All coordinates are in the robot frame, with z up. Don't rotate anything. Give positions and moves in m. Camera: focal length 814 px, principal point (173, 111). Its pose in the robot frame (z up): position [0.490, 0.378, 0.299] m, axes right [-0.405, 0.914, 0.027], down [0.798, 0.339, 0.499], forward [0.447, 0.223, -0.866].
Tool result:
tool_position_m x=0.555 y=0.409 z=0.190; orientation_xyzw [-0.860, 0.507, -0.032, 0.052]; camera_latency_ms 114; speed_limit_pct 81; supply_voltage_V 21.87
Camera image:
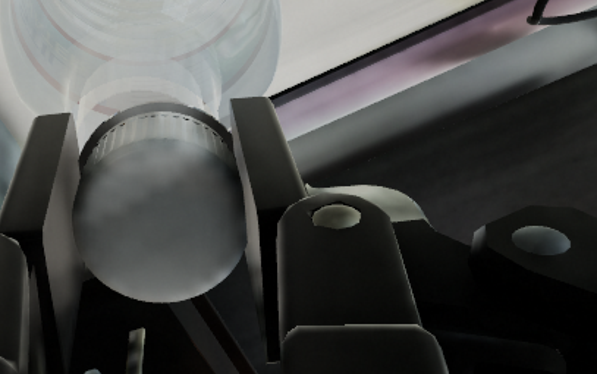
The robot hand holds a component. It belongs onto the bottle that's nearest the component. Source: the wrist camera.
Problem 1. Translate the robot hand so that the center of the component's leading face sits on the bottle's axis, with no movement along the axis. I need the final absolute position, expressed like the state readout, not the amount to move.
x=0.555 y=0.405 z=0.190
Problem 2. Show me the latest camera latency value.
114 ms
